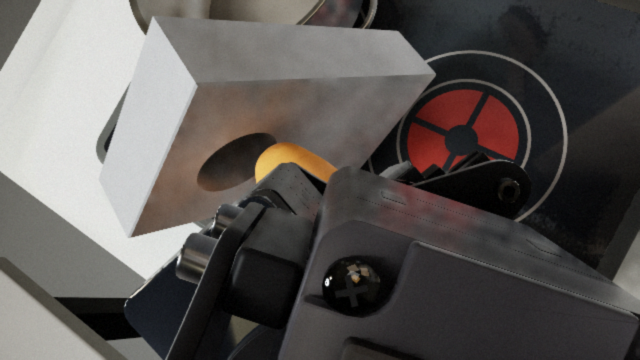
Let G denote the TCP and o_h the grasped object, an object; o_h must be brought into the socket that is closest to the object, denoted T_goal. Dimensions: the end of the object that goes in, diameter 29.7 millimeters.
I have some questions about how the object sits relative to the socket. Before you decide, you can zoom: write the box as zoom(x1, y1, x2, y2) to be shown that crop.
zoom(130, 0, 350, 220)
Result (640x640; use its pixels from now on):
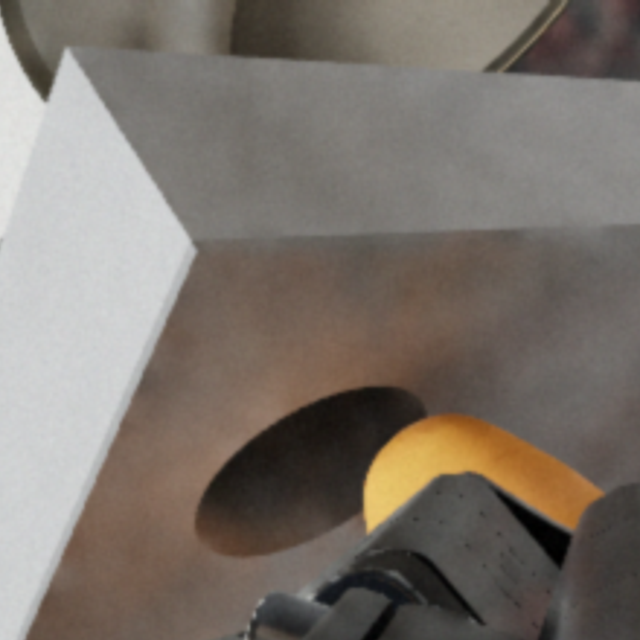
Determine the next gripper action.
Tilt the object's tail end 3.5° left and 11.9° to the near side, pivoting on its leading end. Shift the object 11.2 mm left and 2.3 mm to the far side. Then slide it straight in.
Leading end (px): x=401, y=435
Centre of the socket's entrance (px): x=314, y=475
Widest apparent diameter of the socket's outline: 262 px
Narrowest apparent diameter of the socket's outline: 121 px
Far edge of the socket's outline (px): x=348, y=520
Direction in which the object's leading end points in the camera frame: [-0.60, -0.79, 0.16]
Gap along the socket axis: 3.0 mm
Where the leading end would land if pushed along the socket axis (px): x=389, y=416
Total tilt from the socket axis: 12.4°
